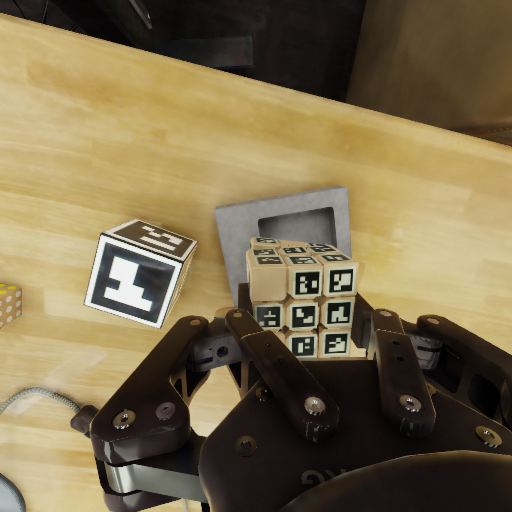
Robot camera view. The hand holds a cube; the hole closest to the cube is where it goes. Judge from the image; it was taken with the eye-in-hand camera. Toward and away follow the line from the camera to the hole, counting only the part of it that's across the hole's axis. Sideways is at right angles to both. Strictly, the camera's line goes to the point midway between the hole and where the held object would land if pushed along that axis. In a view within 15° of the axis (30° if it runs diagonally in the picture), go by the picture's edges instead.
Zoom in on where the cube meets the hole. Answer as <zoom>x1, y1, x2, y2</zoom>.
<zoom>200, 150, 390, 340</zoom>
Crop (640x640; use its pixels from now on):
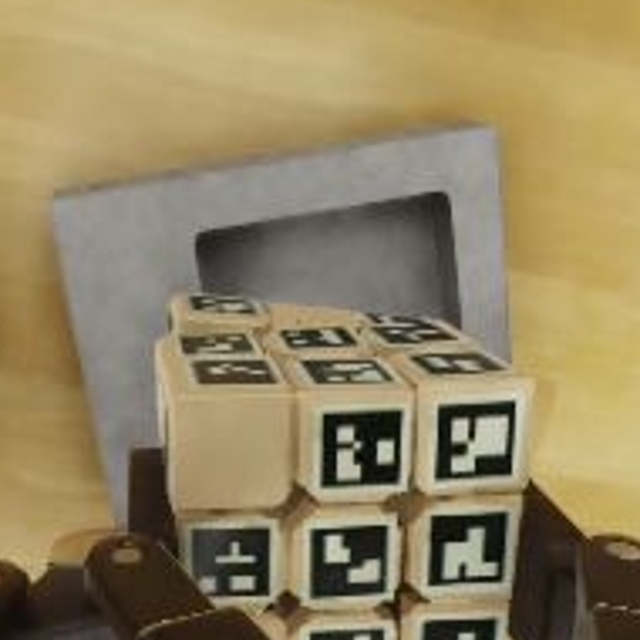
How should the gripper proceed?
Turn the cube 15 degrees counterclockwise, as seen from its rear end. Move the cube 19.7 mm right and 5.3 mm toward the camera. Then slide it straight in.
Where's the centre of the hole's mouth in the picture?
(336, 334)
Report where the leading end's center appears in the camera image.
(288, 429)
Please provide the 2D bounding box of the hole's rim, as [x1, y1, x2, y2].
[192, 188, 469, 467]
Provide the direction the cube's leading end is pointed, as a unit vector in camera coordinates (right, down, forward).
[-0.04, -0.29, 0.96]
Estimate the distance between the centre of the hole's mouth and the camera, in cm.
21.8 cm
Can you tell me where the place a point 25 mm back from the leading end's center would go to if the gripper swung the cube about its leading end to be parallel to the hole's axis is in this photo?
(307, 479)
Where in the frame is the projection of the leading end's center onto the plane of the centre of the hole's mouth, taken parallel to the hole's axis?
(273, 390)
